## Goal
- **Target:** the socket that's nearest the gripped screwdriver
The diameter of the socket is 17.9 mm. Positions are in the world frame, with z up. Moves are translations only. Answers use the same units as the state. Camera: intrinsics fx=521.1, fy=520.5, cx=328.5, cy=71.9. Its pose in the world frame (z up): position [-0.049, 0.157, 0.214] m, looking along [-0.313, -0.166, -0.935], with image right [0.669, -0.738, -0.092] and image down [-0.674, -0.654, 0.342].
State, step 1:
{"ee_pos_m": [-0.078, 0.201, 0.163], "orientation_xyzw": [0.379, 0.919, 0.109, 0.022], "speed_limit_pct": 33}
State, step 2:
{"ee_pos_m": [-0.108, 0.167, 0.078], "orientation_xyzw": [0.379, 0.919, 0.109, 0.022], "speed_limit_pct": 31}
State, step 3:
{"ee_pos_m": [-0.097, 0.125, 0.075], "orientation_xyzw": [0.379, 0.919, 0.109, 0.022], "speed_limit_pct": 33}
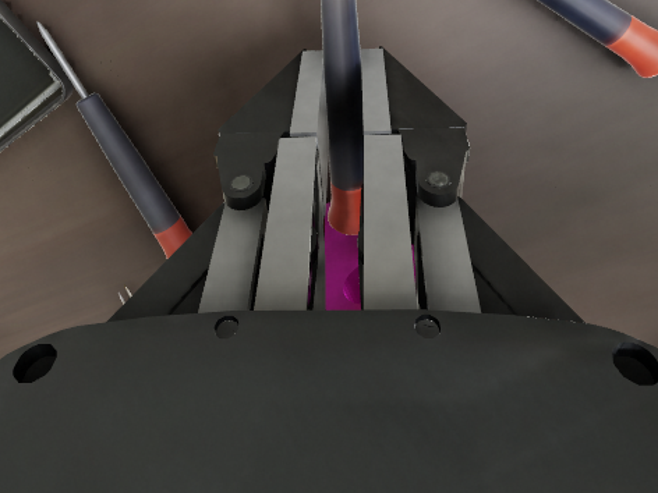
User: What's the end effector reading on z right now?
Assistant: 0.075 m
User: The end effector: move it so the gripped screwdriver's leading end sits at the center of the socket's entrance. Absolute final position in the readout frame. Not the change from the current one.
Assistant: [-0.099, 0.114, 0.093]
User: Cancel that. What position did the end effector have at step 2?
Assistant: [-0.108, 0.167, 0.078]
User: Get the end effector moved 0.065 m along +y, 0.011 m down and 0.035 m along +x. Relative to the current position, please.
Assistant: [0.035, 0.065, -0.011]
